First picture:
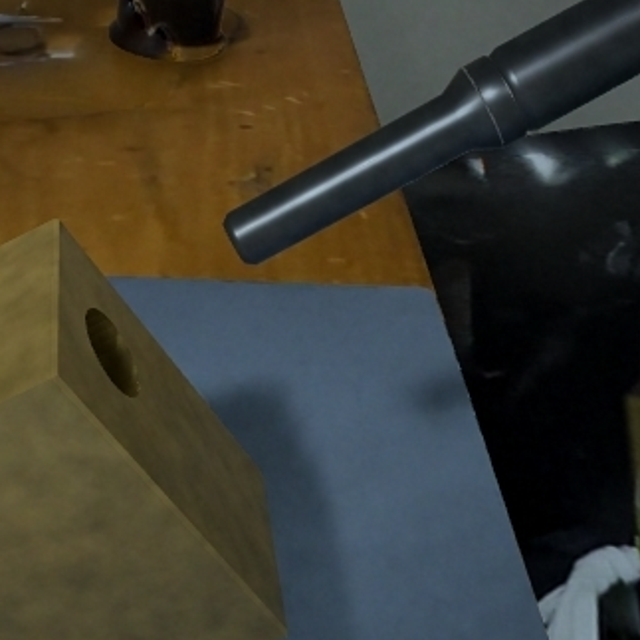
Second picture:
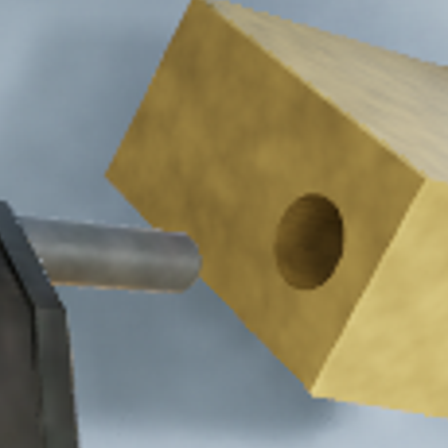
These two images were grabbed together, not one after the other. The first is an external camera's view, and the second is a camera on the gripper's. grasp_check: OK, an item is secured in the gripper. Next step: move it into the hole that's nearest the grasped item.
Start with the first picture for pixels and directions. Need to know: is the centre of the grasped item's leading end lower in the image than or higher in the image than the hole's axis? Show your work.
Leading end at (234, 243), hole at (113, 352)
Gap along the axis ≈ 17.2 mm
Pushed straight in, it lands at (97, 311)
Its miss has a component of 44.3 px toward the top of the picture
Scale that way ≈ 9.1 px/mm
Offset = 44.3 / 9.1 = 4.9 mm
Answer: higher
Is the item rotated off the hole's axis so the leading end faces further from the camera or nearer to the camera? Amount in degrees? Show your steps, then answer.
If it were straight, the item would be seen about 78° from end-on
It's seen about 84° from end-on
Its tail end leans 84 - 78 = 6° further from the camera, so its leading end points nearer to the camera
Answer: 6 degrees nearer
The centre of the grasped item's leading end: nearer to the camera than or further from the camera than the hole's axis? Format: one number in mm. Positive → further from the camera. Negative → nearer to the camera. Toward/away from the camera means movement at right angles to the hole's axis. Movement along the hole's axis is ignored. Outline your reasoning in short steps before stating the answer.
The first picture: leading end at (234, 243), hole at (113, 352)
The second picture: leading end at (186, 263), hole at (308, 241)
Let g be the gap along the axis, d the offset away from the first picture's camera, and s the offset downward in the first picture
s ≈ -4.9 mm
In the first picture it looks 16.9 mm out along the axis: 0.95 g + 0.32 d + 0.01 s = 16.9
In the second picture it looks 5.1 mm across the axis (down is positive): 0.55 d - 0.84 s = 5.1
Solving: g = 17.2 mm, d = 1.8 mm
Answer: +1.8
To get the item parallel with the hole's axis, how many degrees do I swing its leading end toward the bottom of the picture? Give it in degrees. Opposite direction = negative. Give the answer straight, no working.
-2
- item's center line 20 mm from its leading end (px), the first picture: (393, 156)
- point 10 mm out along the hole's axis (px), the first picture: (193, 313)
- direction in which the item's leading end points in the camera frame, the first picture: [-0.88, 0.48, -0.02]
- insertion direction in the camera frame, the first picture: [-0.90, 0.43, 0.08]
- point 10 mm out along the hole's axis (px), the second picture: (241, 226)
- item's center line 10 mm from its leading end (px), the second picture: (107, 256)
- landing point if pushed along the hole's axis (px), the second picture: (306, 288)
